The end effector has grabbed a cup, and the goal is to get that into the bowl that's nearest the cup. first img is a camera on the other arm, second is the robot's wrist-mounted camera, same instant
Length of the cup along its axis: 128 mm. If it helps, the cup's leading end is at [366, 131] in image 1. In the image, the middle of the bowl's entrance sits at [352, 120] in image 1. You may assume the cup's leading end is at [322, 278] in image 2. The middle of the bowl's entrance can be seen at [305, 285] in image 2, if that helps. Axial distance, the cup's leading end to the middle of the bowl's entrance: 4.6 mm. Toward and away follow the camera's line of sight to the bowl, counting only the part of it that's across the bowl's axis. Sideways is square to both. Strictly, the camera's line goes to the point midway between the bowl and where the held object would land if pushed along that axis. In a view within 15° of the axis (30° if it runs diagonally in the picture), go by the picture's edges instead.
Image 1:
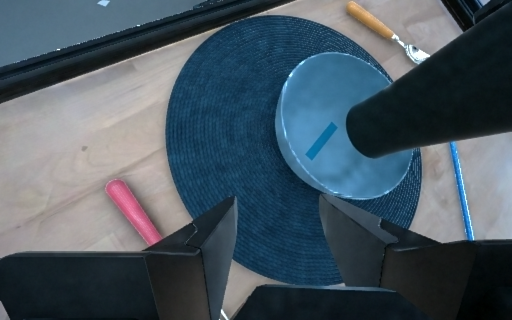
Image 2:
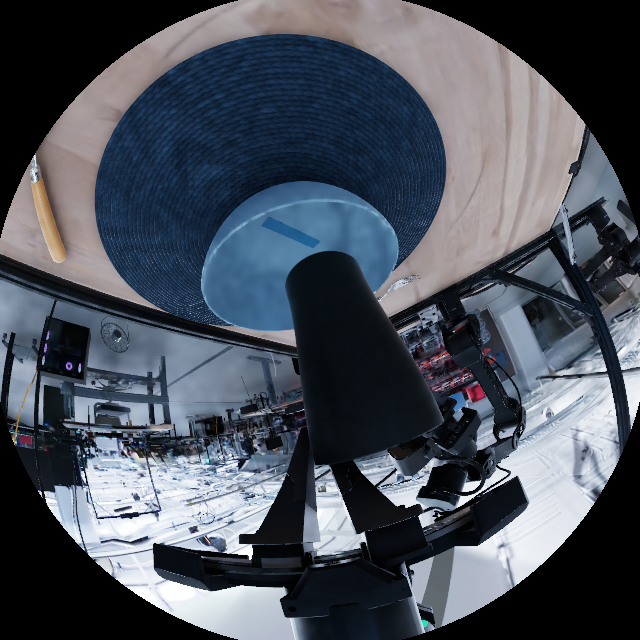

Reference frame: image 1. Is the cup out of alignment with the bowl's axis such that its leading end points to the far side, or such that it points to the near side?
near side
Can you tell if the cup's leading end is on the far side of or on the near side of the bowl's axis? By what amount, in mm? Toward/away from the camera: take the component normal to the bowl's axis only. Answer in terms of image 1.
far side, 4.1 mm
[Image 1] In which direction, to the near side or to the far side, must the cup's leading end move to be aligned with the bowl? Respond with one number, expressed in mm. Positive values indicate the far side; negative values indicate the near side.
-4.1
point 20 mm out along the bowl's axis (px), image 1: [366, 113]
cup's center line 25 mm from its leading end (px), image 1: [387, 122]
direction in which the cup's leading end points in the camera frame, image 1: [-0.40, 0.23, 0.89]
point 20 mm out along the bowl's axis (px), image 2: [311, 305]
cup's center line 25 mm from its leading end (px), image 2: [331, 303]
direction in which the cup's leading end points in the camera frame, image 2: [-0.25, -0.81, 0.52]
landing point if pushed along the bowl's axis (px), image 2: [321, 274]
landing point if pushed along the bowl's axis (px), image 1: [363, 132]
